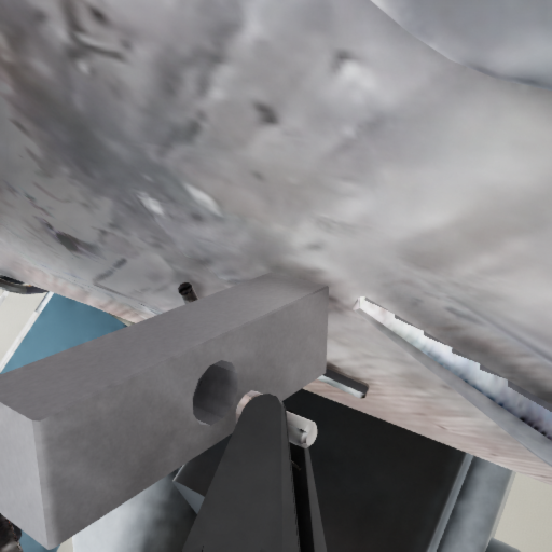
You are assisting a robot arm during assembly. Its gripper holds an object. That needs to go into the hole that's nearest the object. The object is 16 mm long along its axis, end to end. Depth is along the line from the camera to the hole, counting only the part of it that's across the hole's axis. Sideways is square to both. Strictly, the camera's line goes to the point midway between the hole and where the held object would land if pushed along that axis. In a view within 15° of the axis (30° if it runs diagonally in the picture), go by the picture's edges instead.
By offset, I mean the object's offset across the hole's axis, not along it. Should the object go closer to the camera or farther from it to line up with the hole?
Closer
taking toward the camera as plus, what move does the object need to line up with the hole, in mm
+1.7 mm
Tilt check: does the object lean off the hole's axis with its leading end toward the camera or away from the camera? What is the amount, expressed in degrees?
toward, 1°
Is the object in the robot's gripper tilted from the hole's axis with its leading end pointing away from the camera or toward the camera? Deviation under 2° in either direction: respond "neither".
neither
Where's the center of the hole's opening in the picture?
(216, 393)
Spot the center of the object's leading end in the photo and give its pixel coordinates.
(242, 407)
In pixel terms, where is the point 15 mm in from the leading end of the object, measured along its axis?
(307, 434)
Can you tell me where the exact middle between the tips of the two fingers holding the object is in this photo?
(278, 396)
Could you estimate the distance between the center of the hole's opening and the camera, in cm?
12.5 cm
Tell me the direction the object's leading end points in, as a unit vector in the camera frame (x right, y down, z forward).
[-0.80, -0.20, 0.57]
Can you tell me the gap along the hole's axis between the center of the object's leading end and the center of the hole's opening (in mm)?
5.9 mm
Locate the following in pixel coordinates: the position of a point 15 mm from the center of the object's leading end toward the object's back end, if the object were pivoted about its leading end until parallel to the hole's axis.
(307, 433)
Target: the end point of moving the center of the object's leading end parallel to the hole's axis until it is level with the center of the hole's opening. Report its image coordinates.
(219, 397)
